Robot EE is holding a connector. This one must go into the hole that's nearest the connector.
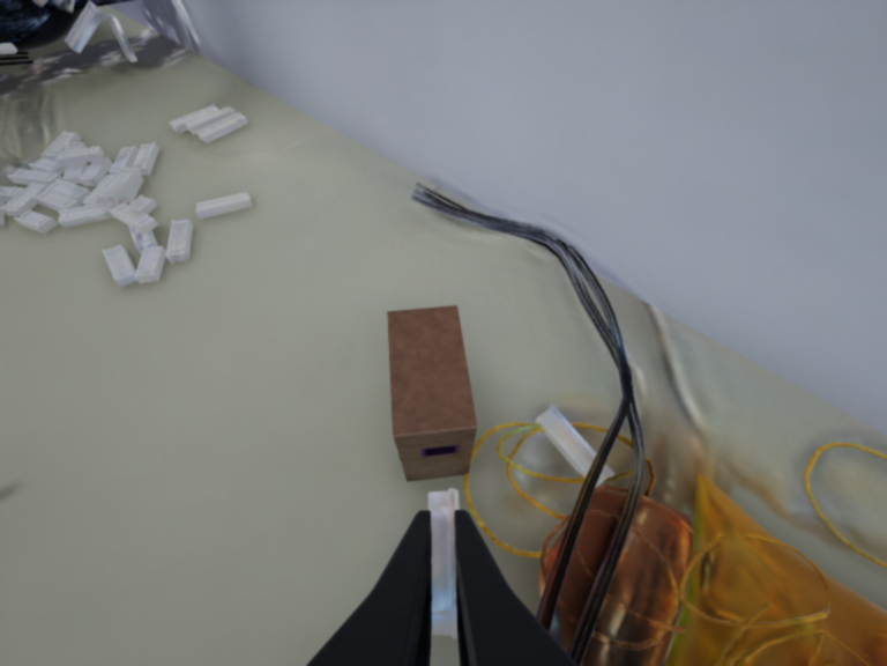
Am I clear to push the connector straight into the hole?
Not yet. Swing the connector's back end 5 deg right and 4 deg closer to the camera, pivoting on its leading end. Turn it 18 deg clockwise, as seen from its back end. Then slide it straight in.

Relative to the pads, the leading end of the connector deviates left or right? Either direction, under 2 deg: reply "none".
none

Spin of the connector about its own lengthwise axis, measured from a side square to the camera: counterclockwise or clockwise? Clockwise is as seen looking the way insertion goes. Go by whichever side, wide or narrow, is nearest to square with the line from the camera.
Counterclockwise
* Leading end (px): [443, 489]
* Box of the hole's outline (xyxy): [424, 445, 455, 455]
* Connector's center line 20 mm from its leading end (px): [444, 576]
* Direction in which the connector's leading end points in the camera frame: [-0.02, -0.87, 0.50]
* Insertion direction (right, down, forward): [-0.11, -0.82, 0.56]
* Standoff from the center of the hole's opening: 10.5 mm
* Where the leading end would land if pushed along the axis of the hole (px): [438, 451]
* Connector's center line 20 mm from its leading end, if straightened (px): [452, 576]
